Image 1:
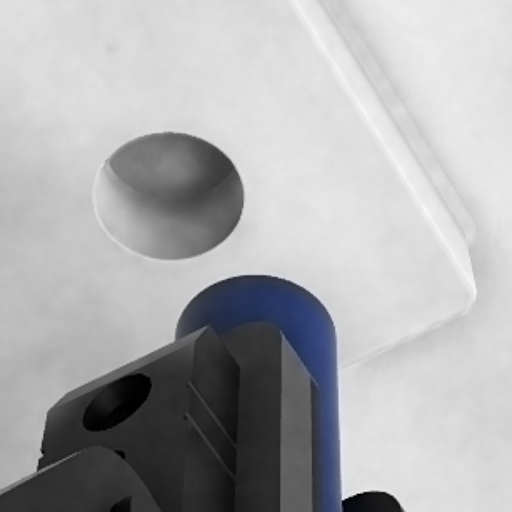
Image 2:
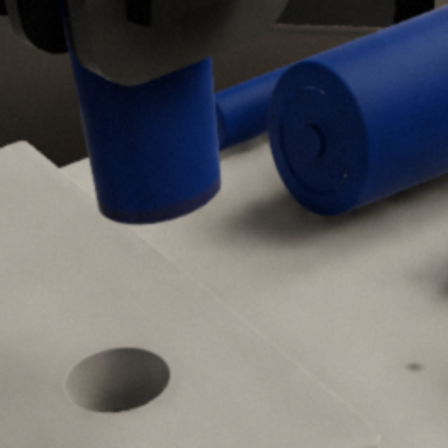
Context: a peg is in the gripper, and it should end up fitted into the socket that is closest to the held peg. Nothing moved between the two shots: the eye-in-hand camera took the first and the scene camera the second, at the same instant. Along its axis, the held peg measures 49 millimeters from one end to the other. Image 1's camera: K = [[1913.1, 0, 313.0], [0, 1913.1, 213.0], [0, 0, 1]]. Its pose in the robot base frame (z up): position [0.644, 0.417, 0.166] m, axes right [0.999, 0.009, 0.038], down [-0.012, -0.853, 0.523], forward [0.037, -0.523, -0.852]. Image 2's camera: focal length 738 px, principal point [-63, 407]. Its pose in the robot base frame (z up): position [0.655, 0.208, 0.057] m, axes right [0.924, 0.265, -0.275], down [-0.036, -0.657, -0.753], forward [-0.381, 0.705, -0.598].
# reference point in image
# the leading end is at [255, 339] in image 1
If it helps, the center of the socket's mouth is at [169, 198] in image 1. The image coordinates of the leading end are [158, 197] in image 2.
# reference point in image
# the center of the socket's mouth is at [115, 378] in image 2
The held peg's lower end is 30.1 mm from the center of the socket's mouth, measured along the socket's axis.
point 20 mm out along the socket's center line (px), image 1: [163, 296]
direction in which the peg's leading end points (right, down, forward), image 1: [-0.01, -0.52, 0.85]
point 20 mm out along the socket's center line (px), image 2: [98, 273]
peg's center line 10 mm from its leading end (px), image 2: [148, 125]
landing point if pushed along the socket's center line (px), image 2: [176, 369]
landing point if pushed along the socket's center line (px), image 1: [252, 185]

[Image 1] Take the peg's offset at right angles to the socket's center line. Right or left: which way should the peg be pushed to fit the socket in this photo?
It should be pushed to the left.

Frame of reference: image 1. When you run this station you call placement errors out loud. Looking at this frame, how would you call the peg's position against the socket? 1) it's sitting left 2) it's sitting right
2

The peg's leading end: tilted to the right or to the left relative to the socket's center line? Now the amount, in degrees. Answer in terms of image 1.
right, 2°

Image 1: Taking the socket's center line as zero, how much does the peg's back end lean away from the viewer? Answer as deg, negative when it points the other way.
0

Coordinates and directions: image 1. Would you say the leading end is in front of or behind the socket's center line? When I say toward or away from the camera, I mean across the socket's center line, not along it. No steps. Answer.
in front

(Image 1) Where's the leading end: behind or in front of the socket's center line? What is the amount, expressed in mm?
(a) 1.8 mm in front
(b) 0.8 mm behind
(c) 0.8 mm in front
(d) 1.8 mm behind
a
